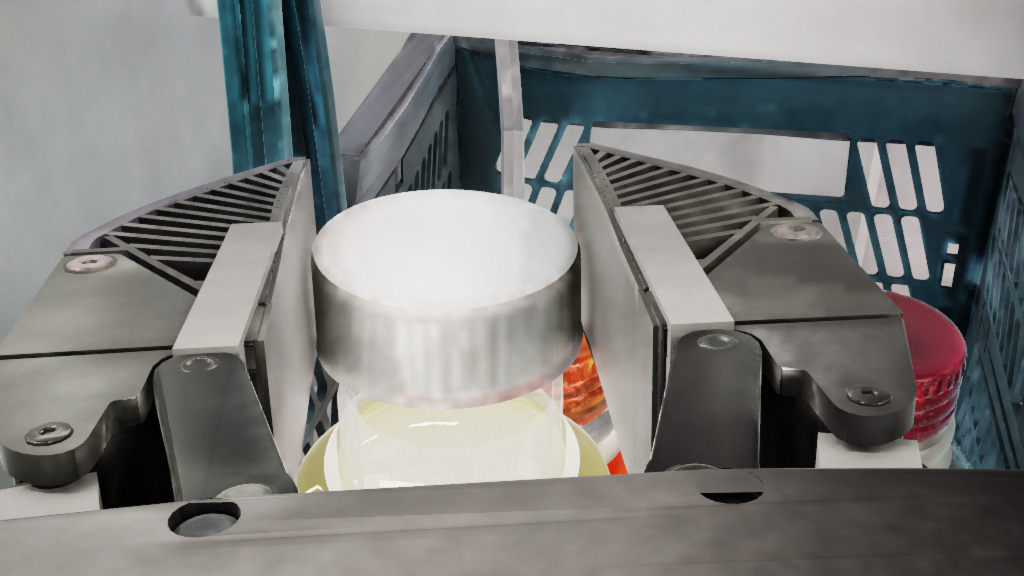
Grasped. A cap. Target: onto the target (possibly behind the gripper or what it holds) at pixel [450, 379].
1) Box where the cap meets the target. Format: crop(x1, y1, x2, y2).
crop(220, 126, 670, 576)
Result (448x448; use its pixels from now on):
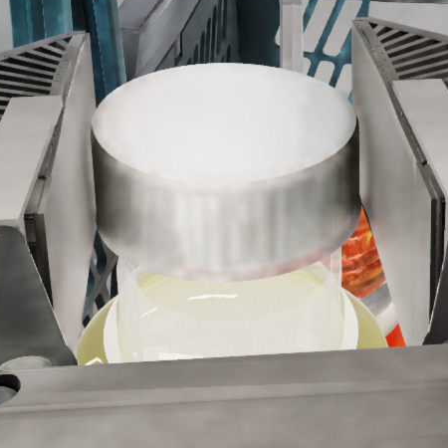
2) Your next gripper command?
Swing the cap's back end 5.8 degrees towards the camera, pivoting on its lower end. Move the cap 3.8 mm towards the camera. Then guide it straight on.
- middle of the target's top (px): (229, 252)
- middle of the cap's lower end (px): (228, 209)
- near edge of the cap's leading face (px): (230, 283)
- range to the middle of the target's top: 17.8 cm
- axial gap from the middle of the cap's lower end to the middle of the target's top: 5.2 mm
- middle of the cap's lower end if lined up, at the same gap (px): (228, 224)
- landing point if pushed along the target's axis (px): (229, 237)
